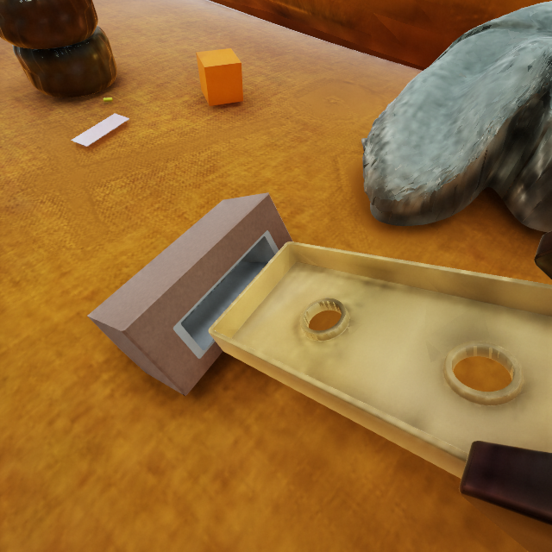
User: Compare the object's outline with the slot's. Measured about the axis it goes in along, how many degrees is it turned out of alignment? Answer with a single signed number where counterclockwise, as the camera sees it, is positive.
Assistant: +2 degrees

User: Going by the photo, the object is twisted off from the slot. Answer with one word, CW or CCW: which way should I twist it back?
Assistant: CW

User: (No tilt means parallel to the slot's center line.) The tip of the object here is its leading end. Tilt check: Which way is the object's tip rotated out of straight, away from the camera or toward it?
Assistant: The tip is rotated 3° toward the camera.

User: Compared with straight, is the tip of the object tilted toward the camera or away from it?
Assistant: The tip is tilted 3° toward the camera.

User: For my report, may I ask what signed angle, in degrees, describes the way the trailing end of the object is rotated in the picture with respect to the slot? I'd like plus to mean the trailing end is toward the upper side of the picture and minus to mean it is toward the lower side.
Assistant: -7°
